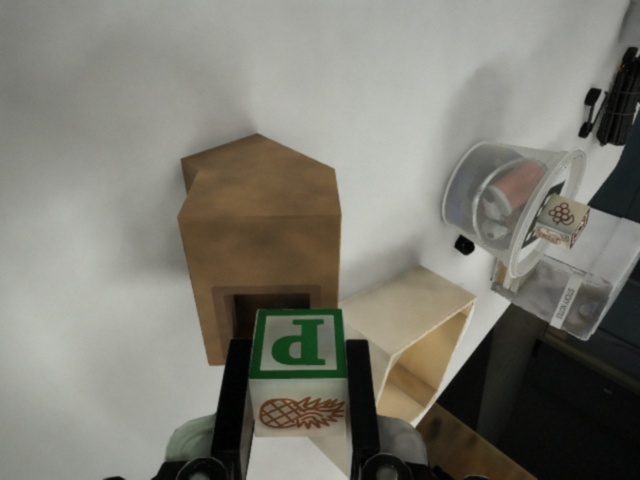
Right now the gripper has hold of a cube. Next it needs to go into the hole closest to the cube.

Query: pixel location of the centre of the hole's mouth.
x=269, y=324

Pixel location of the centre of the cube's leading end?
x=301, y=337

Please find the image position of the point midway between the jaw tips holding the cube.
x=300, y=356

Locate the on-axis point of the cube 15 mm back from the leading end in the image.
x=300, y=371

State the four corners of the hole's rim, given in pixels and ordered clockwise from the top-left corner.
x=222, y=294, x=309, y=292, x=310, y=351, x=232, y=353

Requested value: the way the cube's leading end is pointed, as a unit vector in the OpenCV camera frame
[-0.02, -0.57, 0.82]

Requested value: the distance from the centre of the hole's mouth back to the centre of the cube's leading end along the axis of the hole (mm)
16.8 mm

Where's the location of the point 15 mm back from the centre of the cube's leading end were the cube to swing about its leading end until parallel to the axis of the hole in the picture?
x=301, y=371

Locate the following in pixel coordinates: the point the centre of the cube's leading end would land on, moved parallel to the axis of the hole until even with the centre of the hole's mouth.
x=301, y=305

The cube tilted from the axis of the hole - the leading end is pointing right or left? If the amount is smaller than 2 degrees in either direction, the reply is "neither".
neither

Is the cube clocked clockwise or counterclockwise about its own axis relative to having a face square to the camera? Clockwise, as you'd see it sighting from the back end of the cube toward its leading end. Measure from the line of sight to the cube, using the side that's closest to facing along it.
counterclockwise

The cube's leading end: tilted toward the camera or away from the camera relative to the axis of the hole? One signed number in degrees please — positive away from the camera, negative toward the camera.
0

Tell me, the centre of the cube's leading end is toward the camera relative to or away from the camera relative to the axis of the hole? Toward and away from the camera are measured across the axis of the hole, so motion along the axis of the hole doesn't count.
toward

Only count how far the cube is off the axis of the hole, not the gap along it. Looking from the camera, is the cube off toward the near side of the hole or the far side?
Near side

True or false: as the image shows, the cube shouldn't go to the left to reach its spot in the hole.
False

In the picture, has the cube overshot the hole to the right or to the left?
It has overshot to the right.

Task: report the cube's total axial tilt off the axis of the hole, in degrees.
1 degree
